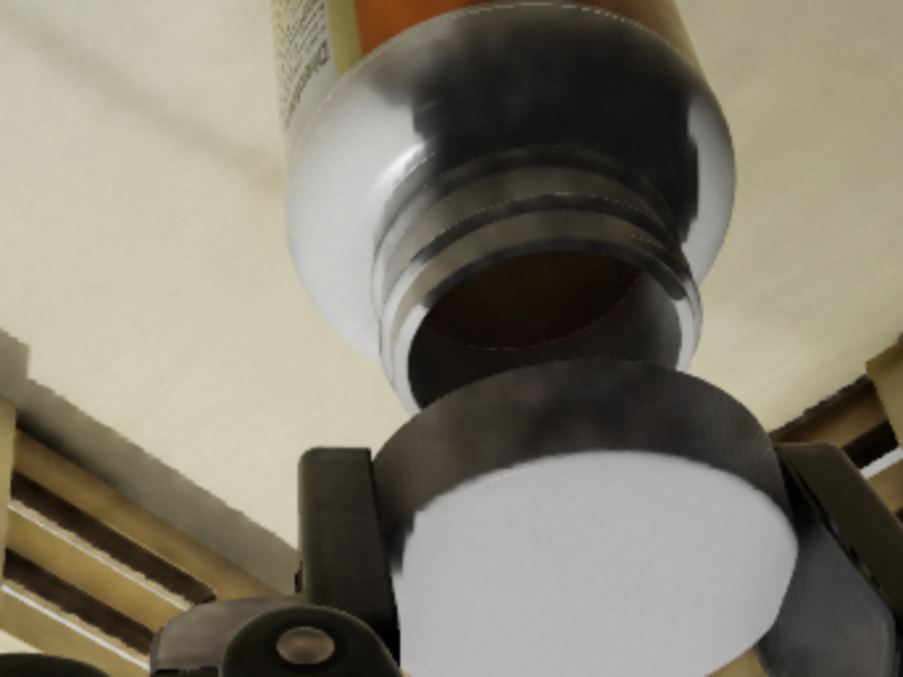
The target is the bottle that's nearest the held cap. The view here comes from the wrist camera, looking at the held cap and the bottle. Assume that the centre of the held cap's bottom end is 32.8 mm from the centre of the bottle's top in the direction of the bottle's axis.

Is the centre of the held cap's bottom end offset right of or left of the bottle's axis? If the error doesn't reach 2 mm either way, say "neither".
neither
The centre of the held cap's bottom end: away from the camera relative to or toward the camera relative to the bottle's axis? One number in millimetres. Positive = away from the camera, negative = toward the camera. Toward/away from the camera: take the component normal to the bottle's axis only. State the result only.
-12
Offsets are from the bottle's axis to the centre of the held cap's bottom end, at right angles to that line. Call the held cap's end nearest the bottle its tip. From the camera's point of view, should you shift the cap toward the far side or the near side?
The far side
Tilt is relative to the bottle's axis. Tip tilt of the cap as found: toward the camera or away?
As found, the tip is tilted 3° toward the camera.
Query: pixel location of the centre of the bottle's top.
[544, 358]
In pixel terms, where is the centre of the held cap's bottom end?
[564, 503]
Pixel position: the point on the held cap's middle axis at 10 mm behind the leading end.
[578, 587]
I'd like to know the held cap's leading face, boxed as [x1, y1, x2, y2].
[355, 357, 778, 626]
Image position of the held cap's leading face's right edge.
[778, 465]
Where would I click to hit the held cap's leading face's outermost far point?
[593, 621]
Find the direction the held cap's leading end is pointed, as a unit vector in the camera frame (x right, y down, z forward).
[-0.02, -0.74, 0.67]
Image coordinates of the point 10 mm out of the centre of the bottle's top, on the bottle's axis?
[558, 419]
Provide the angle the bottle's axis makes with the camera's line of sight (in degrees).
44°
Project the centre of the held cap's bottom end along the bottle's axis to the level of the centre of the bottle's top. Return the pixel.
[515, 286]
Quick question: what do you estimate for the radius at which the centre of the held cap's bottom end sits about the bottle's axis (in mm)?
12 mm
